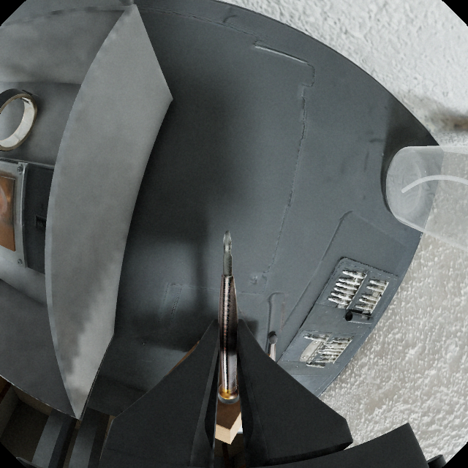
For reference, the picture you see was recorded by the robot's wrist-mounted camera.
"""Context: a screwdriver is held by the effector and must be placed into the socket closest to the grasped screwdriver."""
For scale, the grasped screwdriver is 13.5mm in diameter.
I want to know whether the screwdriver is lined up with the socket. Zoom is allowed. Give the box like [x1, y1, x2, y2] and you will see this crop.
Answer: [180, 330, 280, 430]
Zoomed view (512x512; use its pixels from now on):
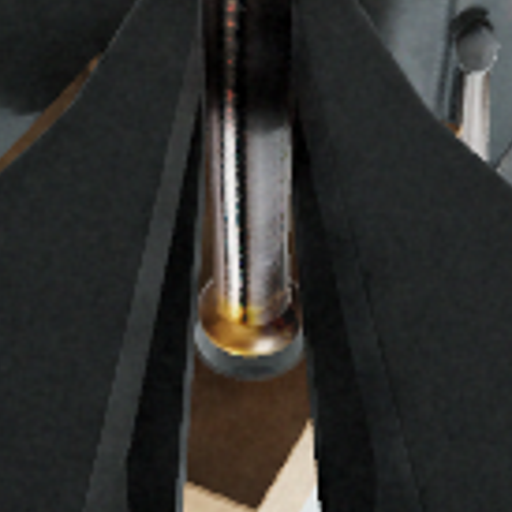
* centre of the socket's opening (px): [250, 331]
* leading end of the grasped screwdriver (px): [252, 318]
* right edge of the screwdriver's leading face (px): [306, 317]
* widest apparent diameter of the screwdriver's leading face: 107 px
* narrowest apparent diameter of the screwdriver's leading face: 82 px
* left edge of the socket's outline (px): [195, 331]
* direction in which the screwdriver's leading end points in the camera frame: [-0.01, 0.96, 0.27]
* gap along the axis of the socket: 6.0 mm
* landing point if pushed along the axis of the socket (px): [252, 340]
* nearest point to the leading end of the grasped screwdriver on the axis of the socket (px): [250, 309]
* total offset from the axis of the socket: 1.5 mm
